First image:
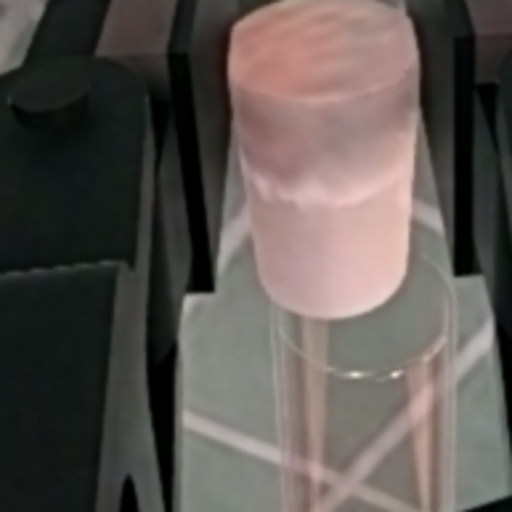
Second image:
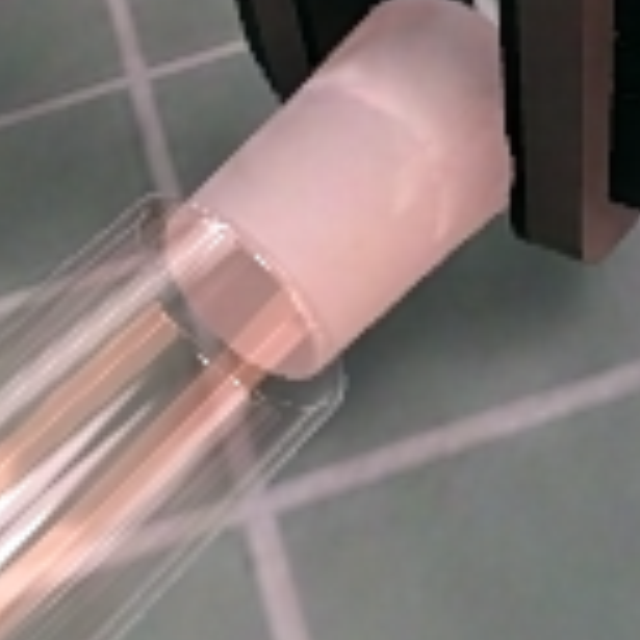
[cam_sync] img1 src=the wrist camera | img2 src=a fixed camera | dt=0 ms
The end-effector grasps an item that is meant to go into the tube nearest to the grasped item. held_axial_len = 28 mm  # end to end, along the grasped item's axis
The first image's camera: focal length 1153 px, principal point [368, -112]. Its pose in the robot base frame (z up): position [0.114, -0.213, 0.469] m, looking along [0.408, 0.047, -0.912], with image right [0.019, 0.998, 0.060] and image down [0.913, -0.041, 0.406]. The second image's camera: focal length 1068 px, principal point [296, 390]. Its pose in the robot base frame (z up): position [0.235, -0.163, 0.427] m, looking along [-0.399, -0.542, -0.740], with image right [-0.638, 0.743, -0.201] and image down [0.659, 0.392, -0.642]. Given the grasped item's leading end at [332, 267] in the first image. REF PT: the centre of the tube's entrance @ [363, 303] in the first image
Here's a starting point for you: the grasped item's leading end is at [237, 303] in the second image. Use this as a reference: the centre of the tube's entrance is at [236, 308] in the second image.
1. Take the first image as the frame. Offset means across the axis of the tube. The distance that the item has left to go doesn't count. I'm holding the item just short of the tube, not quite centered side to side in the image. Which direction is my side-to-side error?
Leftward.
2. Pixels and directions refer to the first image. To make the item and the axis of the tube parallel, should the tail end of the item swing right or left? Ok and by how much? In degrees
0 deg
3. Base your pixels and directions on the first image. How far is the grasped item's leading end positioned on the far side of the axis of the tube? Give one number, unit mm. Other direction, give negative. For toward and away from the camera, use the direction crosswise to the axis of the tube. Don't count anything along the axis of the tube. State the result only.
3.0
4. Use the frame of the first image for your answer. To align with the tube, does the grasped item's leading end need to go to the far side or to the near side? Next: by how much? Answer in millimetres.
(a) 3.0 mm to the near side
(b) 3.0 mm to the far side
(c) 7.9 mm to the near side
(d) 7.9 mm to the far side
a
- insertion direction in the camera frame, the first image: [0.02, 0.91, 0.41]
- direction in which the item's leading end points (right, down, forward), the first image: [0.02, 0.91, 0.41]
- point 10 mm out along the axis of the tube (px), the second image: [325, 223]
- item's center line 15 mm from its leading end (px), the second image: [359, 186]
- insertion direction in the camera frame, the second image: [-0.64, 0.66, -0.40]
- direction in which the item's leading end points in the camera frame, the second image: [-0.64, 0.66, -0.40]
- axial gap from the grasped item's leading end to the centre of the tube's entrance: 2.3 mm
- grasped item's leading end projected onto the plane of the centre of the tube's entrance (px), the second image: [216, 322]
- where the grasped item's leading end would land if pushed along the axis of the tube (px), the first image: [333, 283]
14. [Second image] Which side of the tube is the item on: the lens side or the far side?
the far side
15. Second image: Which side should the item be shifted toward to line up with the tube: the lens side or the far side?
the lens side
